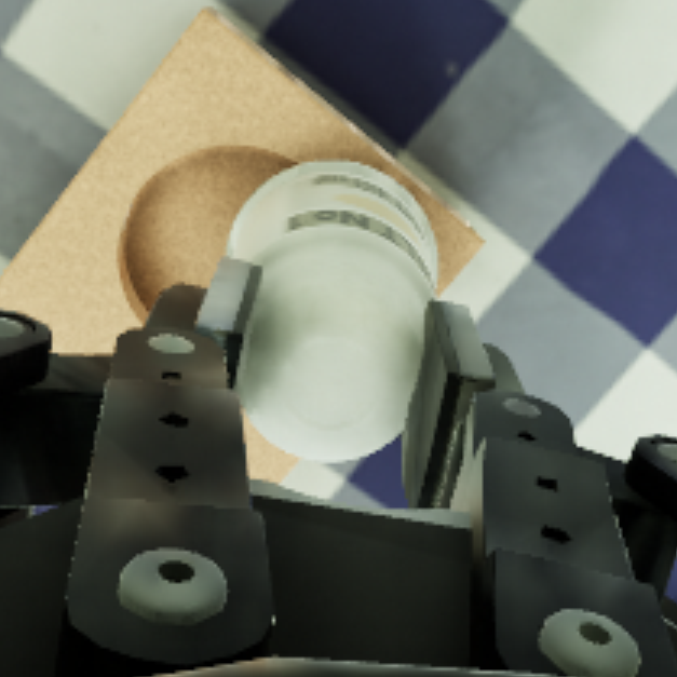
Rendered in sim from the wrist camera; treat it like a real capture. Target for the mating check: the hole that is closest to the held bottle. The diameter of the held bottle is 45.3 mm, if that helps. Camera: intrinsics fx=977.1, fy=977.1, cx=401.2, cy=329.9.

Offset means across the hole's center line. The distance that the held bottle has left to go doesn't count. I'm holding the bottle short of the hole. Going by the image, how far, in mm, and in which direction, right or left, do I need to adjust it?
20.4 mm, left
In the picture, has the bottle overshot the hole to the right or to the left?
It has overshot to the right.
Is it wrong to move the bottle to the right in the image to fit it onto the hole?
Yes
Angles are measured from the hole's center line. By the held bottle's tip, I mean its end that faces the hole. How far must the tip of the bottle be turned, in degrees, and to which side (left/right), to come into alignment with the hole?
4 degrees, left
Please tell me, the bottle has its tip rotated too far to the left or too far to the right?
Too far to the right.
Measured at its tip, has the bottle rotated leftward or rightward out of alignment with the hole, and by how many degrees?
Rightward, 4°
